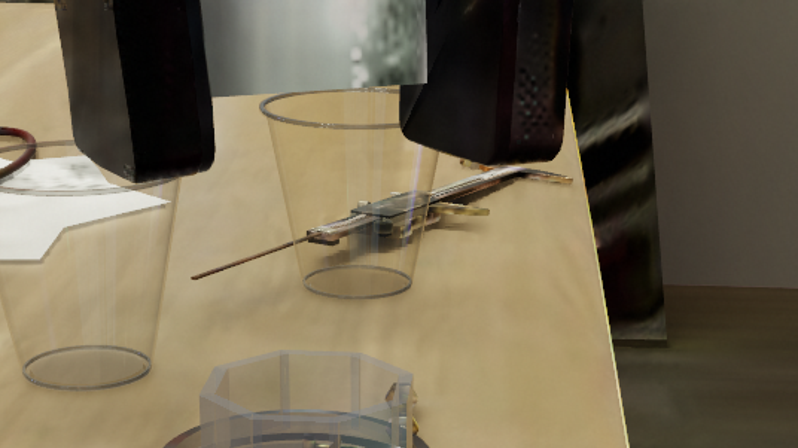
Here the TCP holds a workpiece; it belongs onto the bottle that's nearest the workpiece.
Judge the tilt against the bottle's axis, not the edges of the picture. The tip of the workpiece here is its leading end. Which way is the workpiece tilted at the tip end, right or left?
Right
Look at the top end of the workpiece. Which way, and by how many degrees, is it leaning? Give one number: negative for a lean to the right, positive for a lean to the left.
+4°
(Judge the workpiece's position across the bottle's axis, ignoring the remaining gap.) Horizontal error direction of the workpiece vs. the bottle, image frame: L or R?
L
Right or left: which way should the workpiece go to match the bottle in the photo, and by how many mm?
Right, 1.3 mm
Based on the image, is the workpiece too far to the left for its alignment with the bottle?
Yes
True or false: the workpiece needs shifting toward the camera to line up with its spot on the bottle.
True
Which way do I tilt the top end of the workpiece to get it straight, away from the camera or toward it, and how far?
Toward the camera, 11 degrees
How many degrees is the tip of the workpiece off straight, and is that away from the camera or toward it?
11°, toward the camera
